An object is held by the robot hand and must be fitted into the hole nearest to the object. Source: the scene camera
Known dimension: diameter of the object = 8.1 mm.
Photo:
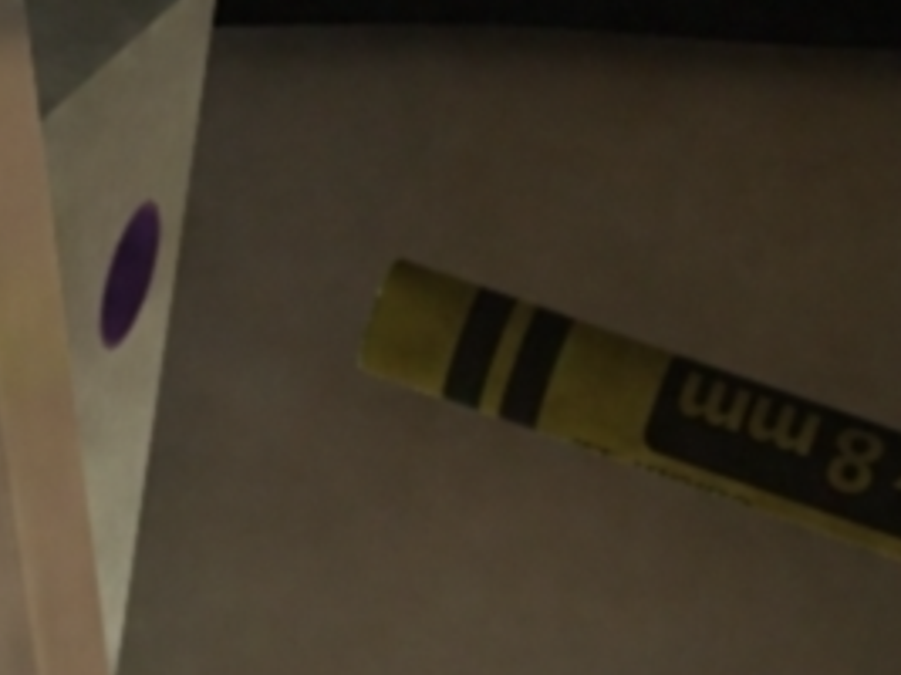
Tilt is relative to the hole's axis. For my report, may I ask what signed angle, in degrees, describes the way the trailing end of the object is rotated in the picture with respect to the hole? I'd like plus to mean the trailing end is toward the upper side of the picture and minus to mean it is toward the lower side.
-3°

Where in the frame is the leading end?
(377, 312)

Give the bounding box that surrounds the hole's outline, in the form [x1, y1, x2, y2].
[102, 206, 157, 343]

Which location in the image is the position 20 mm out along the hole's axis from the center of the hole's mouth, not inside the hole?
(404, 355)

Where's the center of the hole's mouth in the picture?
(130, 275)

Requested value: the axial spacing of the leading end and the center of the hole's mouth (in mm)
16.9 mm

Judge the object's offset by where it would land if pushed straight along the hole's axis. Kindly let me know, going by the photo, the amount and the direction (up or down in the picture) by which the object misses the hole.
Up, 2.3 mm

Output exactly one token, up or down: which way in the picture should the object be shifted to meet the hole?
down

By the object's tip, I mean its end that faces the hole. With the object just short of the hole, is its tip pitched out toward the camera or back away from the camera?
Out toward the camera

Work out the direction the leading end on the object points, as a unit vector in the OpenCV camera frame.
[-0.92, -0.34, 0.19]

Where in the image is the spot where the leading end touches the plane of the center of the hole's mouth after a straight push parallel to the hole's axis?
(146, 245)
